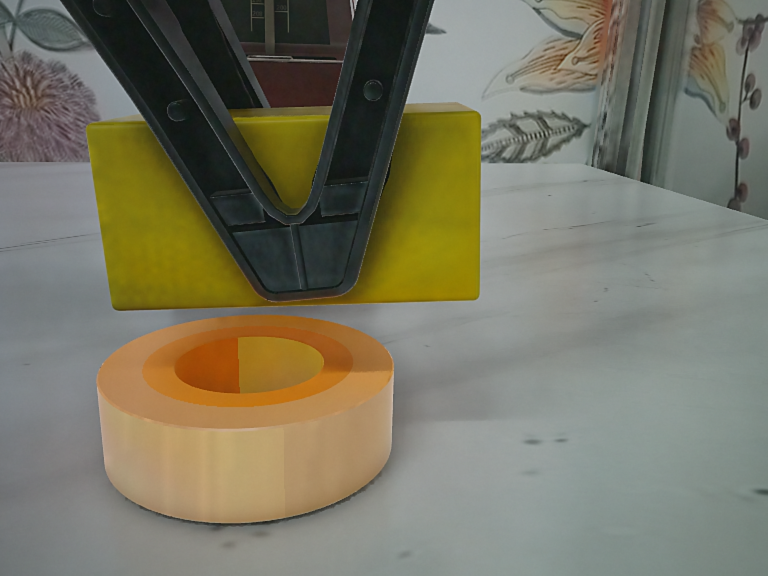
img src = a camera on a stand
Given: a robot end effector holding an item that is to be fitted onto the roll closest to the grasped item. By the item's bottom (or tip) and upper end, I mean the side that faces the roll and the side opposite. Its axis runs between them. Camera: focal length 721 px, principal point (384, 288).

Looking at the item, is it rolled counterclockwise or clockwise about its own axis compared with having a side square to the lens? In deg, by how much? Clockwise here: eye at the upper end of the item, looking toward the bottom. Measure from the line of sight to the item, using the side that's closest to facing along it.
7 degrees clockwise

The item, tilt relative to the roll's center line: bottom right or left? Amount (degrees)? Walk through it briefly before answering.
Bottom at (305, 280)
20 mm back along its center line: (297, 166)
If it were straight, that would be at (304, 166)
The difference has a component of 6.6 px left
At about 6.01 px/mm, that's 6.6 / 6.01 = 1.1 mm
Its upper end leans asin(1.1 / 20) = 3° that way, so its bottom points right
=> 3 degrees right

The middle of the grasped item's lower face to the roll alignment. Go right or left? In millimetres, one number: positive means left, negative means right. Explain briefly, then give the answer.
Bottom at (305, 280), roll at (250, 360)
Gap along the axis ≈ 14.5 mm
Pushed straight on, it lands at (305, 357)
Its miss has a component of 55.3 px right
Scale that way ≈ 5.63 px/mm
Offset = 55.3 / 5.63 = 9.8 mm
=> 9.8
